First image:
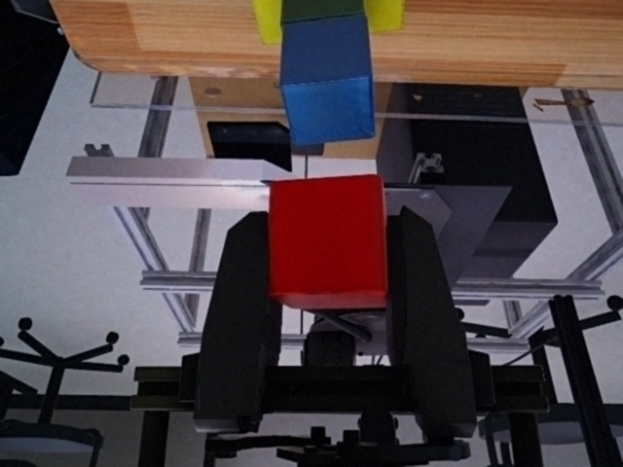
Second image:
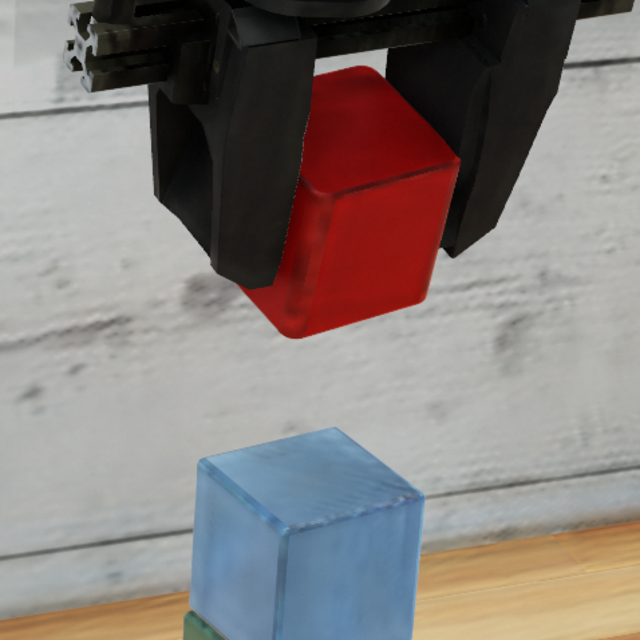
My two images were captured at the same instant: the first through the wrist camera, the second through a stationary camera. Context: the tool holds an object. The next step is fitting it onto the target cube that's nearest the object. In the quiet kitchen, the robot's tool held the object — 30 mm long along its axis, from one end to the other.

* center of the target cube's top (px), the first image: (329, 114)
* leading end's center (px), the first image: (331, 195)
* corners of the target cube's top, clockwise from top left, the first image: (277, 84), (373, 75), (375, 140), (293, 147)
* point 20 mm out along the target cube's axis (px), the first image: (330, 161)
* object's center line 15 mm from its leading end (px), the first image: (331, 247)
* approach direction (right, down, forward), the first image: [0.01, -0.86, 0.51]
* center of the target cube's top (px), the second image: (311, 475)
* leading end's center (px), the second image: (313, 271)
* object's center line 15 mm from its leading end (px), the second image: (329, 200)
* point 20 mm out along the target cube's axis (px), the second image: (319, 370)
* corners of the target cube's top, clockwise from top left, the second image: (193, 456), (337, 422), (429, 493), (283, 531)
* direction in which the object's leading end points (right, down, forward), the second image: [-0.21, 0.75, 0.62]
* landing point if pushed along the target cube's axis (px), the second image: (299, 462)
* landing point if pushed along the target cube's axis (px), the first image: (330, 103)

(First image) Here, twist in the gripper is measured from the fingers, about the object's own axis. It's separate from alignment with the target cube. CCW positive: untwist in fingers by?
-6°

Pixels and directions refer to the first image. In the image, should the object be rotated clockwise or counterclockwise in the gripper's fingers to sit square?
clockwise

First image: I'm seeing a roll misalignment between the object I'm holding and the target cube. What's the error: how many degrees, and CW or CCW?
3° CCW

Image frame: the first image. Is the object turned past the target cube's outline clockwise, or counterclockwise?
counterclockwise

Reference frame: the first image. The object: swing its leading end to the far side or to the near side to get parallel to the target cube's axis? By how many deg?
15° to the far side

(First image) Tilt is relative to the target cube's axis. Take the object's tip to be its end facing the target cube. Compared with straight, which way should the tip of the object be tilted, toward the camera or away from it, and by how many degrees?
Away from the camera, 15°

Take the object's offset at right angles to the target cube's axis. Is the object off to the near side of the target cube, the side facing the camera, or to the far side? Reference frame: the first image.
near

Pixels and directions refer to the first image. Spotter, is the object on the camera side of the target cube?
Yes

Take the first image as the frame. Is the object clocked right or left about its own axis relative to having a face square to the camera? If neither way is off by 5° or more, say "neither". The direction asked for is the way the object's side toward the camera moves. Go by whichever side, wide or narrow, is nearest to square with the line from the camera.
left

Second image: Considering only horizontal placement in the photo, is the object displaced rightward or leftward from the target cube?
It's displaced leftward.

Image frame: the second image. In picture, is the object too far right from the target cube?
No
